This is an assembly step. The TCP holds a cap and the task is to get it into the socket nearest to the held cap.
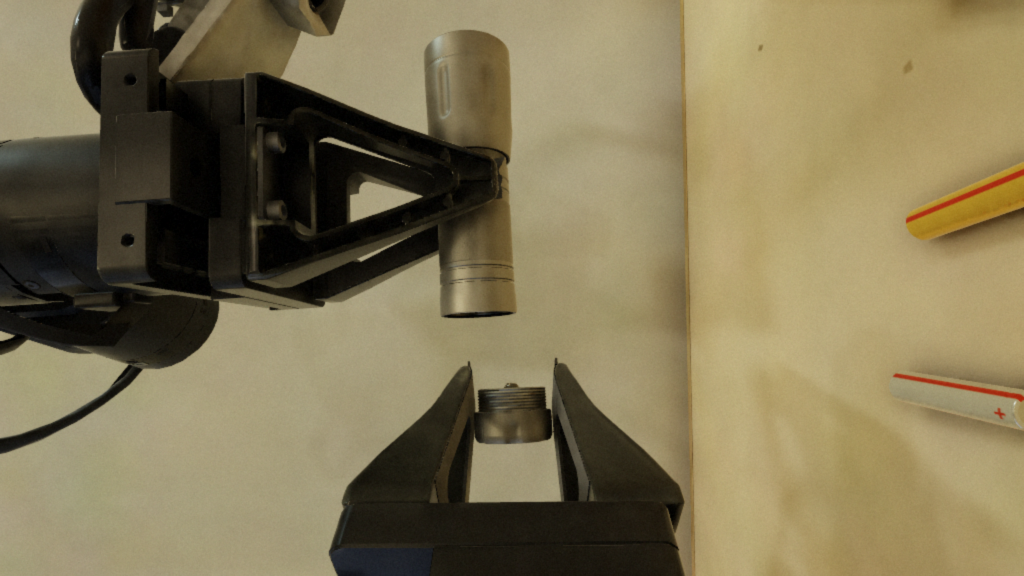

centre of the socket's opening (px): [479, 314]
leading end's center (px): [511, 382]
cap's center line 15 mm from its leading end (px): [513, 427]
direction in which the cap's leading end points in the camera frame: [-0.04, -0.98, 0.21]
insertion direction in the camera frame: [-0.05, -0.99, 0.13]
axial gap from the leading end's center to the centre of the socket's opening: 24 mm
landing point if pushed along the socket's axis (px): [507, 314]
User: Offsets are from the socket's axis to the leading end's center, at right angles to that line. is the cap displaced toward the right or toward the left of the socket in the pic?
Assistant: toward the right
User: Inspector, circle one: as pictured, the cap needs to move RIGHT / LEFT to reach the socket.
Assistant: Left
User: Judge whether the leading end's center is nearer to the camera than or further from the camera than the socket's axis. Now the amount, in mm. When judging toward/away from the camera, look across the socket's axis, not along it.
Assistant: Hard to tell from this view: probably between 4 mm nearer and 14 mm further. A closer look or another angle would help.
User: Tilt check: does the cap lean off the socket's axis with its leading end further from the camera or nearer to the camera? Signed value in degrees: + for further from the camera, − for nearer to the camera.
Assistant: 5
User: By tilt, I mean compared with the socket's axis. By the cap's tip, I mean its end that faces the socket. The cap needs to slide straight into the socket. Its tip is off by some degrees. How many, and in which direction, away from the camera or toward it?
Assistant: 5 degrees, away from the camera.
